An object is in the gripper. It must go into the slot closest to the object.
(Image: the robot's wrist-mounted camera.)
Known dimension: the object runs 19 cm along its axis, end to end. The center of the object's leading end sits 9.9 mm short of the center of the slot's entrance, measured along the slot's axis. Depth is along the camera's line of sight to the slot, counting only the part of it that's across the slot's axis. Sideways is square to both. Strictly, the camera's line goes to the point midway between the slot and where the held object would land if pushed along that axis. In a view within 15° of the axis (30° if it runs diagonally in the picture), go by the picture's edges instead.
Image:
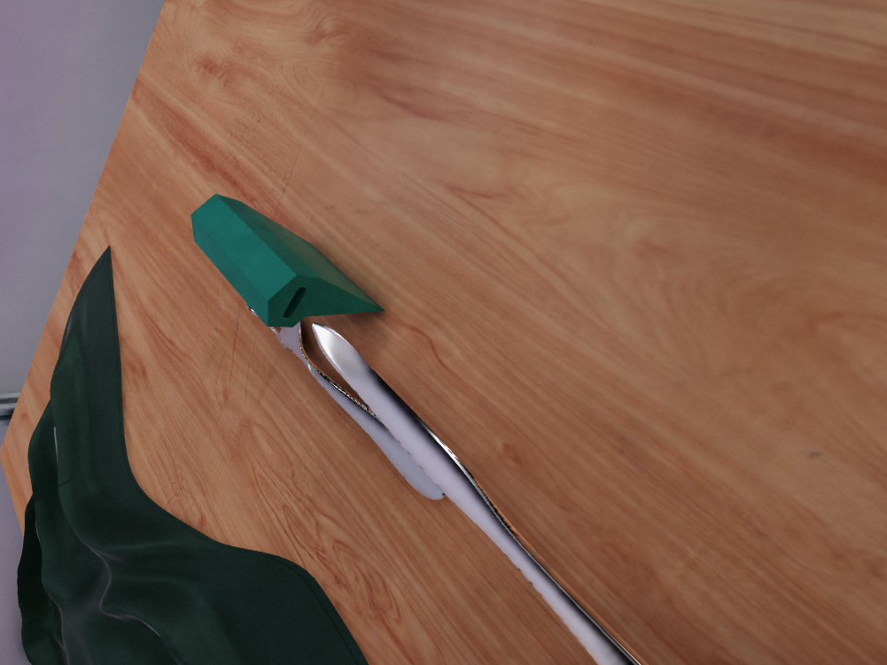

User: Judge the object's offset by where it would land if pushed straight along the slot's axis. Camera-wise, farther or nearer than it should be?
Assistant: Farther
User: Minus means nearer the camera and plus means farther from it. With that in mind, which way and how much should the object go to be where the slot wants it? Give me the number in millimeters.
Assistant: -4.8 mm
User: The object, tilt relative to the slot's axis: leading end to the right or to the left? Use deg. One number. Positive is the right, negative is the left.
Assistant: 1
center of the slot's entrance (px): [294, 302]
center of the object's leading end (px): [313, 324]
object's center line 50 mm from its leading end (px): [401, 421]
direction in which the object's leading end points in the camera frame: [-0.59, -0.62, 0.51]
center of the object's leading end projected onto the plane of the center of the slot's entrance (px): [298, 308]
